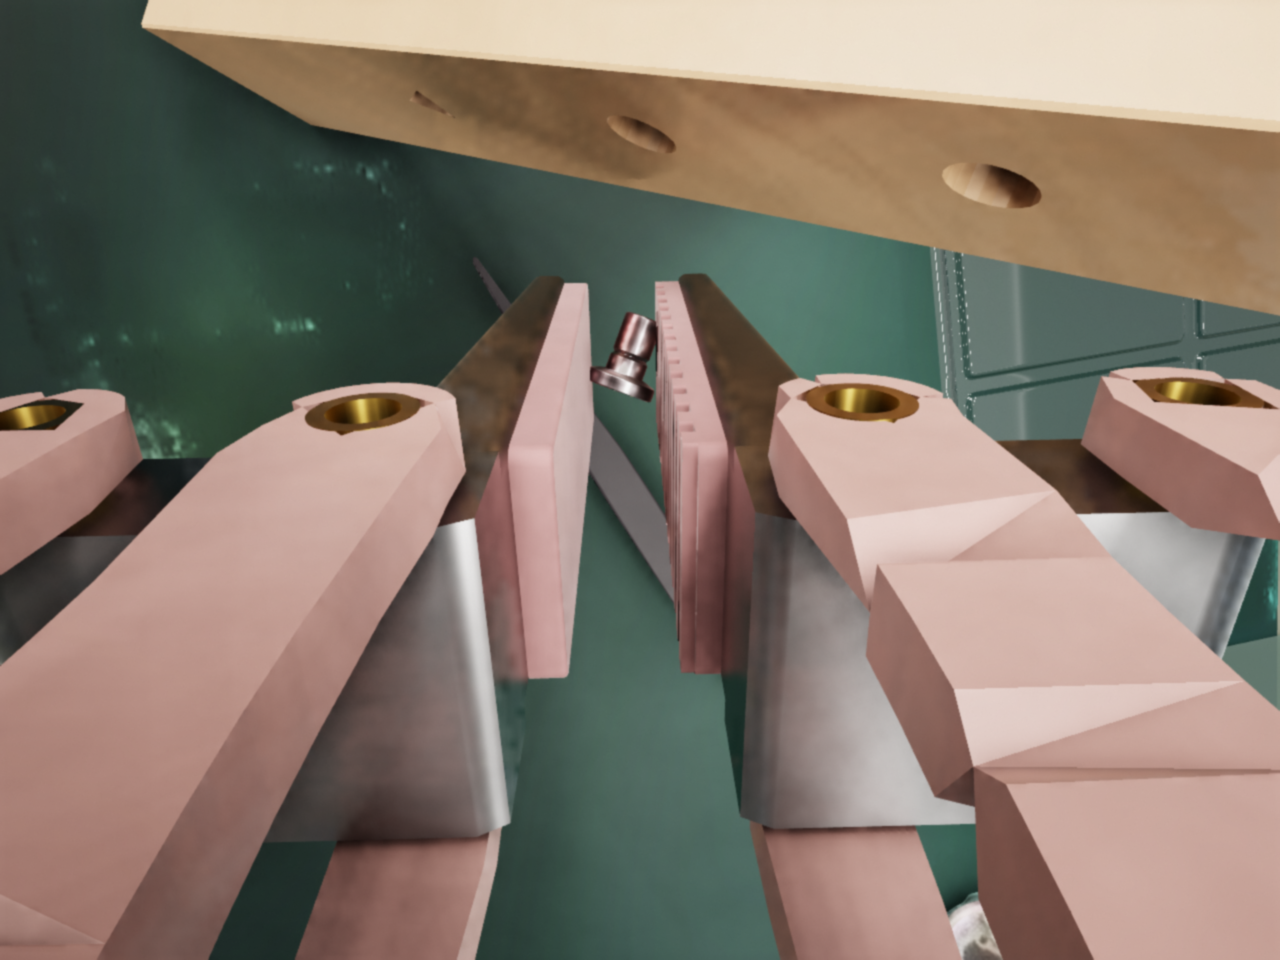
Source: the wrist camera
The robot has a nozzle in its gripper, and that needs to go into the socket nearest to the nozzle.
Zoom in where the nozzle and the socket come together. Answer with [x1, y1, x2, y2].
[460, 50, 830, 420]
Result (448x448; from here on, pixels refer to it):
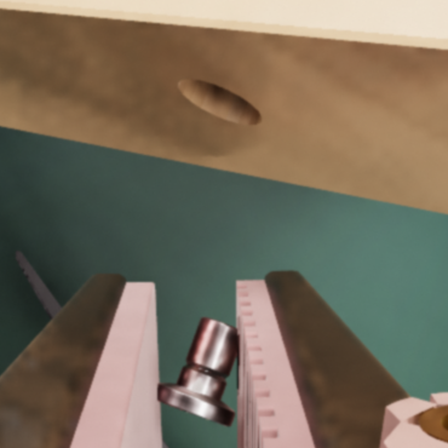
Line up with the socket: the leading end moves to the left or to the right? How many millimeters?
Left, 9 mm
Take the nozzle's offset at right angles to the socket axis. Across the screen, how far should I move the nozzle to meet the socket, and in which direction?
9 mm to the left
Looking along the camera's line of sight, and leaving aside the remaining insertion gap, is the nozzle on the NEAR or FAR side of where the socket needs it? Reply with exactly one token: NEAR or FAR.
FAR
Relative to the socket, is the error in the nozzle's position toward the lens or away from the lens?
Away from the lens
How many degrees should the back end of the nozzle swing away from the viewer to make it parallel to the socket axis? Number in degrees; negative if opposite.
-2
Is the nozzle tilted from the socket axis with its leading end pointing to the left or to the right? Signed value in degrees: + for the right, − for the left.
-1
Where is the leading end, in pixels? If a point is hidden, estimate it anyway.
x=223, y=324
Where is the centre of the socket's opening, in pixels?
x=220, y=102
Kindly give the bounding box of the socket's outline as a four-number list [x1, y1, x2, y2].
[178, 78, 261, 125]
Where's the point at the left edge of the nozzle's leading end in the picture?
x=201, y=316
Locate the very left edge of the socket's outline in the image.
x=177, y=84
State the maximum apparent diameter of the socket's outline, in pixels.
90 px
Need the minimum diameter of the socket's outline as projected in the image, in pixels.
28 px
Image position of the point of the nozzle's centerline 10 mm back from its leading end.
x=191, y=410
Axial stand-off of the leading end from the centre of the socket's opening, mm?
21 mm
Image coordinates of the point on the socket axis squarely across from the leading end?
x=148, y=291
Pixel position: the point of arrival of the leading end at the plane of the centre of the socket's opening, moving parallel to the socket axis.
x=293, y=142
